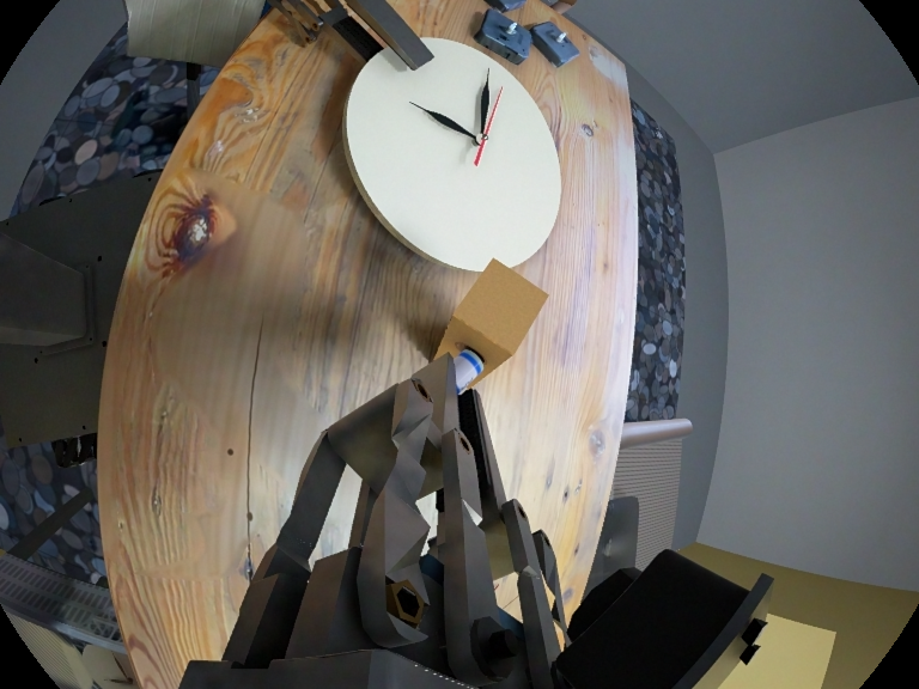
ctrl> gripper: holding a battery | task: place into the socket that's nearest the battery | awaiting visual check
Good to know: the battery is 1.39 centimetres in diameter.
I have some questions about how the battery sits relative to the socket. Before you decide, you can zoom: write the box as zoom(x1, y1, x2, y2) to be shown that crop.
zoom(390, 310, 510, 430)
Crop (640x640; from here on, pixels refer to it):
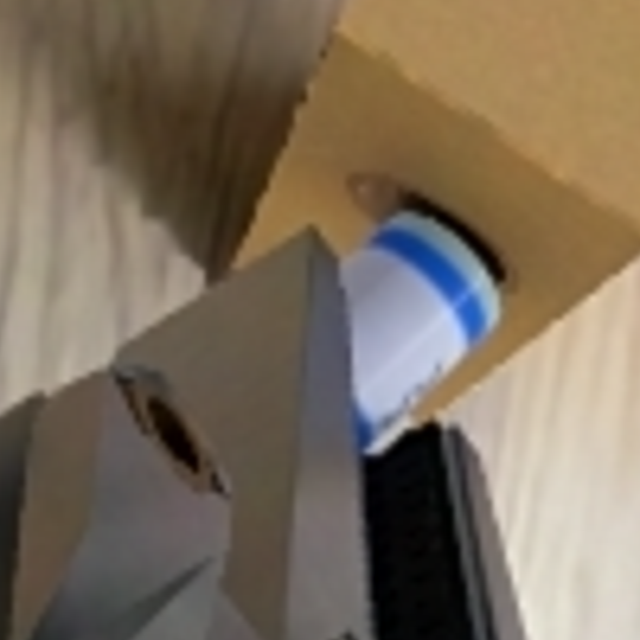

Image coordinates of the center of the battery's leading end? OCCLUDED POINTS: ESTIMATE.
[447, 267]

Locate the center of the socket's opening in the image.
[432, 234]

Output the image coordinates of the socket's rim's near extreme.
[447, 210]

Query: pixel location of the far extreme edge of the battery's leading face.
[429, 290]

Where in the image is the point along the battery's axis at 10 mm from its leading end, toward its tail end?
[376, 335]

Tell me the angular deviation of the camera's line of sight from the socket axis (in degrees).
72°

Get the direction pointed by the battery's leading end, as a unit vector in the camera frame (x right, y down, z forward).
[0.67, -0.62, 0.41]

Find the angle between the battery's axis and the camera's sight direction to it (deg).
66°

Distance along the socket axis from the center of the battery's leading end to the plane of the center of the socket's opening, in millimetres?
2.9 mm

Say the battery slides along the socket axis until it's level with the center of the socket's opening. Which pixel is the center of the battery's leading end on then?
[463, 243]

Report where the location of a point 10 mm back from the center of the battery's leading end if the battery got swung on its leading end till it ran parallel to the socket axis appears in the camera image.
[391, 353]

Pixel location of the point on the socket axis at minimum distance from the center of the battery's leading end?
[416, 258]

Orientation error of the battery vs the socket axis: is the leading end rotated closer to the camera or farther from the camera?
Farther

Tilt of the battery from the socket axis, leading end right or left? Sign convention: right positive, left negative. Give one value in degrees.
12

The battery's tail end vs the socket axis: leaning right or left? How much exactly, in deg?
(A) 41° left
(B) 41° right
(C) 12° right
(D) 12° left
D
